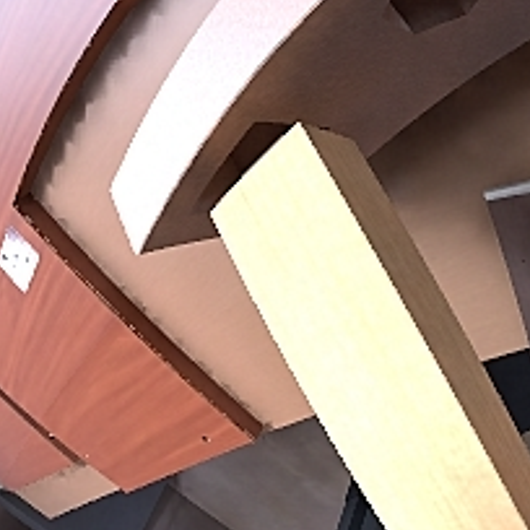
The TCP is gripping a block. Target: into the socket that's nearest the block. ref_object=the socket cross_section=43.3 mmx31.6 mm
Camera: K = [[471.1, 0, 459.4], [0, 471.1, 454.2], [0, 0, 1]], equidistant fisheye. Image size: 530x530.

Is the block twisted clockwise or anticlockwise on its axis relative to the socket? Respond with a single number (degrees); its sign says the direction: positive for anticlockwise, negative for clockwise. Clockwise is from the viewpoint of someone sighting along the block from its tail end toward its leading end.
-8.8
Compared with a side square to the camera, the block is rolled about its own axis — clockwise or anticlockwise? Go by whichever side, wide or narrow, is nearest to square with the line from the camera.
anticlockwise
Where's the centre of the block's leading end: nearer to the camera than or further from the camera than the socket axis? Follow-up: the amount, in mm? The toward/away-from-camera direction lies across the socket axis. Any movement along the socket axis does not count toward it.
nearer, 11.7 mm
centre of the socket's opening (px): [255, 169]
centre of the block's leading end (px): [280, 172]
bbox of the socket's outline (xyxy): [186, 121, 330, 216]
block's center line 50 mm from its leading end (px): [359, 314]
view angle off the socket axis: 60.5°
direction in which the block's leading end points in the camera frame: [-0.48, -0.85, -0.20]
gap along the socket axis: 11.9 mm
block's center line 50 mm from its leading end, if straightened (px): [359, 314]
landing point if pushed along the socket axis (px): [265, 144]
